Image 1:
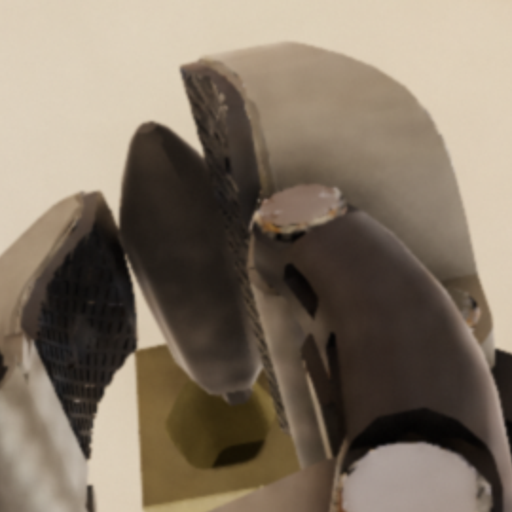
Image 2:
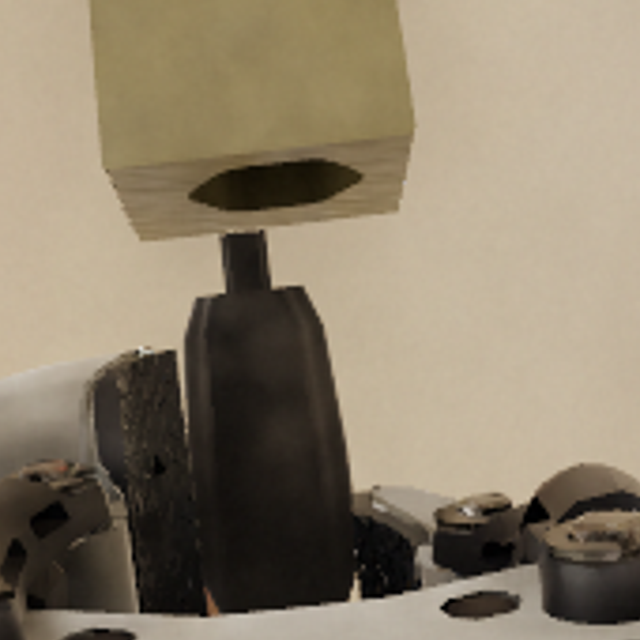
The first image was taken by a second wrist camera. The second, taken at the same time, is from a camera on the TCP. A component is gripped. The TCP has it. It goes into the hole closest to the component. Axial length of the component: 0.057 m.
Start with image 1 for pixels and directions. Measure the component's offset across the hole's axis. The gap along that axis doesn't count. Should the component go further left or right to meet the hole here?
left
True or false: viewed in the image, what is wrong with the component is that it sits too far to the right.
True
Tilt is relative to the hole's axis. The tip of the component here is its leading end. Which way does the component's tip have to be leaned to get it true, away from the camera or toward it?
Away
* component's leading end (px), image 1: [237, 393]
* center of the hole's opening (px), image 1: [219, 417]
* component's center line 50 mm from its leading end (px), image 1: [160, 168]
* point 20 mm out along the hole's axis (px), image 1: [193, 362]
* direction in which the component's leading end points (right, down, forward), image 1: [0.30, 0.74, 0.60]
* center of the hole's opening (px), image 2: [276, 186]
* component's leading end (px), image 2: [242, 232]
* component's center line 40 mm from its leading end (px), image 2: [280, 562]
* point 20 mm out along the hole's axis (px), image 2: [295, 351]
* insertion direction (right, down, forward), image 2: [-0.11, -0.95, 0.29]
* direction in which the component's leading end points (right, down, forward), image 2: [-0.11, -0.99, 0.08]
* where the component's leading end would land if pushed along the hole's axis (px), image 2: [237, 194]
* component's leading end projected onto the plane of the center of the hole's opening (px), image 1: [243, 406]
